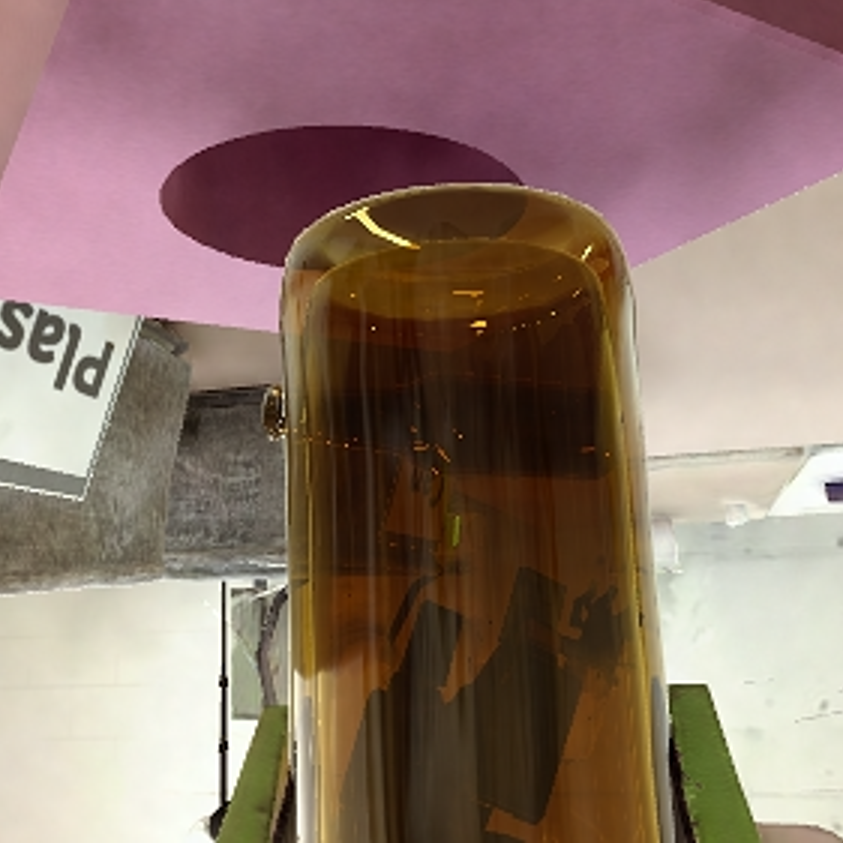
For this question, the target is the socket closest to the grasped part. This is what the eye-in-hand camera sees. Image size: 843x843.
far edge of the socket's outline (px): (356, 272)
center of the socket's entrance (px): (346, 211)
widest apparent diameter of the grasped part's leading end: 313 px
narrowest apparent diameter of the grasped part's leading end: 114 px

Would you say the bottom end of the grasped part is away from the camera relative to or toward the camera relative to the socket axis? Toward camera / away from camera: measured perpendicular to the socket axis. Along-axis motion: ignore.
toward

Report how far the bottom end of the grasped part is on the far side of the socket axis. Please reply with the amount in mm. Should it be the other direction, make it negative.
-6.9
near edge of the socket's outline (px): (333, 124)
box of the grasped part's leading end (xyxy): [295, 175, 607, 290]
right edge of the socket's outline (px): (526, 207)
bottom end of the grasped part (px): (452, 241)
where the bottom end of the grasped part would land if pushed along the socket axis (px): (450, 191)
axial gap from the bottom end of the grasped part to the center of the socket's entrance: 8.2 mm

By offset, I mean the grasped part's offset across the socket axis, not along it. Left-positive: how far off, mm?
-16.6 mm

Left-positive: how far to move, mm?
16.6 mm
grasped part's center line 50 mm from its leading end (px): (471, 567)
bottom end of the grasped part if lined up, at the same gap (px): (347, 259)
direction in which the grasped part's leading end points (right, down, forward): [-0.06, -0.98, 0.19]
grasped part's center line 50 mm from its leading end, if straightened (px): (465, 567)

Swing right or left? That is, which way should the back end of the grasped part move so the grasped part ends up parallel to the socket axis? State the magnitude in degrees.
left, 1°

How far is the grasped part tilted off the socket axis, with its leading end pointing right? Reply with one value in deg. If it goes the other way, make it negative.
-1
